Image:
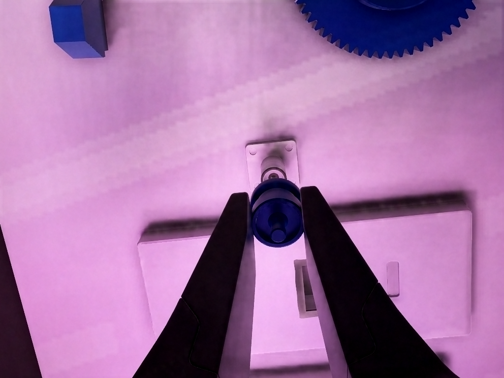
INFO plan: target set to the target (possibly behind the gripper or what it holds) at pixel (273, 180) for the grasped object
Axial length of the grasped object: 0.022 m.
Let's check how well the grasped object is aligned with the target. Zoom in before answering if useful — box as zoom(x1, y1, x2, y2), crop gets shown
zoom(220, 100, 370, 250)
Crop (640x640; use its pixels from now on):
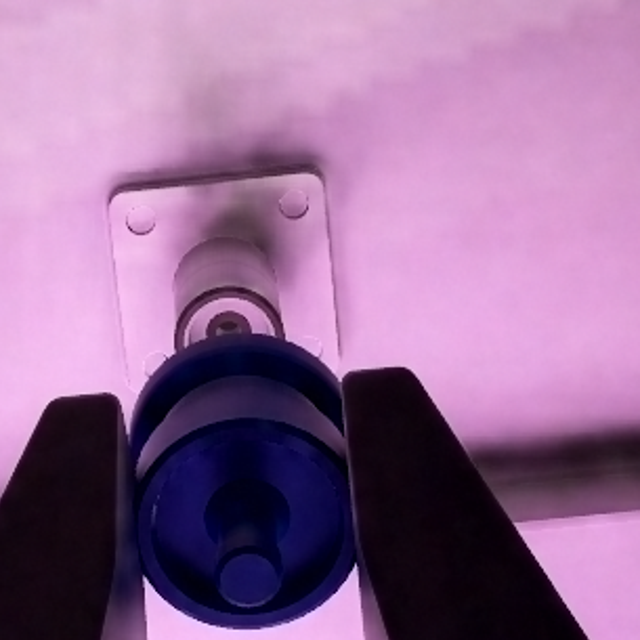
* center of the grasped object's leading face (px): [242, 435]
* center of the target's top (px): [229, 342]
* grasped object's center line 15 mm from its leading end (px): [247, 527]
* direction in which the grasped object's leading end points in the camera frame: [0.02, -0.34, 0.94]
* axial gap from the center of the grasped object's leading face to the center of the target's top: 26.6 mm
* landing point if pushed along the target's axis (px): [232, 315]
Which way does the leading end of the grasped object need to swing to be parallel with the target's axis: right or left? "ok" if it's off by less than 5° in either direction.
ok
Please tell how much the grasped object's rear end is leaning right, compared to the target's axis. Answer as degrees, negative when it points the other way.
-1
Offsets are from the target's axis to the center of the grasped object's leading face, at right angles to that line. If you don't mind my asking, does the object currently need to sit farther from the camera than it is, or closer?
farther
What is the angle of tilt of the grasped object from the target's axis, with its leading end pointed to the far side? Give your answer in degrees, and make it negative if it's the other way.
-1
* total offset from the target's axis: 2.1 mm
